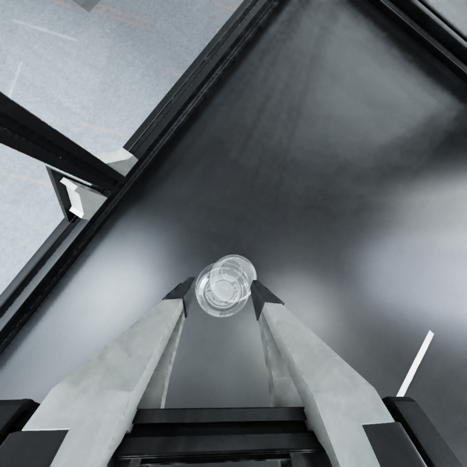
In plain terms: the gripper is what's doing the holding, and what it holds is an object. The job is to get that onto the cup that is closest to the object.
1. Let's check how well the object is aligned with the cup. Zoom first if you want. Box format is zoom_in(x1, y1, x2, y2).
zoom_in(160, 220, 300, 360)
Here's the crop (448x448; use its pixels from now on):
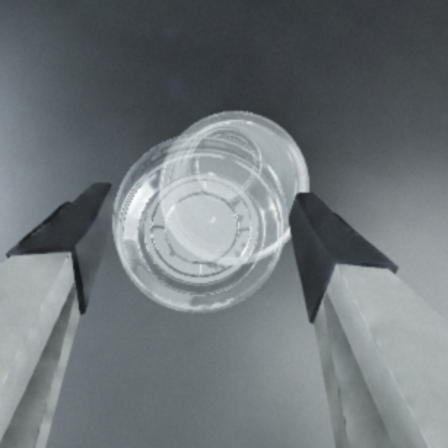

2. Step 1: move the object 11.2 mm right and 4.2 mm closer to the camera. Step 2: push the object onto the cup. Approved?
No. Tilt the object's back end 3 degrees right and 6 degrees closer to the camera, pivoting on its leading end. Then make that move, and push it straight on.
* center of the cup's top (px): (235, 188)
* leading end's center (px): (201, 220)
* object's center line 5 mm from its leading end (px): (201, 228)
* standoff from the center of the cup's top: 6.8 mm
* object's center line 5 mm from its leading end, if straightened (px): (201, 226)
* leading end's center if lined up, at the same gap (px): (237, 194)
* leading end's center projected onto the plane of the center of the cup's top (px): (200, 212)
